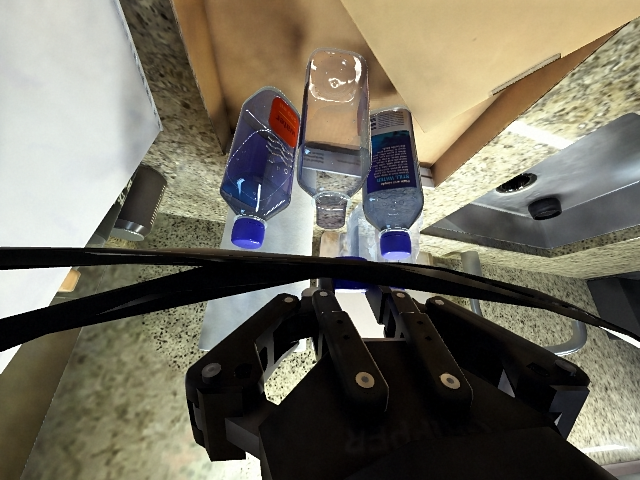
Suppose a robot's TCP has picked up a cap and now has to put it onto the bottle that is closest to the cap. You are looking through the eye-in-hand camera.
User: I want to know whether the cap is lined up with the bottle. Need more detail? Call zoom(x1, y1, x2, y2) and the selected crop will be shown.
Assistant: zoom(290, 190, 410, 310)
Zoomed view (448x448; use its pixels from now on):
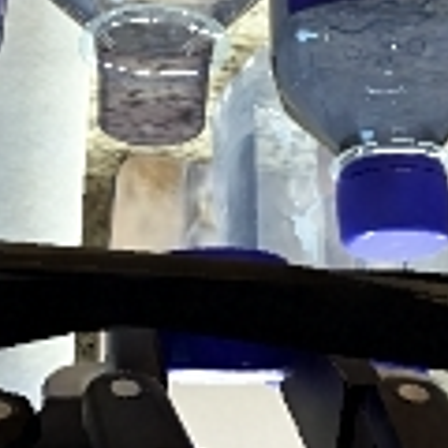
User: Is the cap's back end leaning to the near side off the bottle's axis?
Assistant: no
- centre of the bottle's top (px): [151, 124]
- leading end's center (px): [215, 263]
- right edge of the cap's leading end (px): [290, 263]
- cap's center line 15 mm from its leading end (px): [216, 340]
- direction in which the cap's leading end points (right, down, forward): [0.02, -0.96, 0.29]
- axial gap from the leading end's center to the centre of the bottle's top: 31.3 mm
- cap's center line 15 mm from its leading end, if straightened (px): [215, 339]
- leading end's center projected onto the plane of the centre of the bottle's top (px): [214, 119]
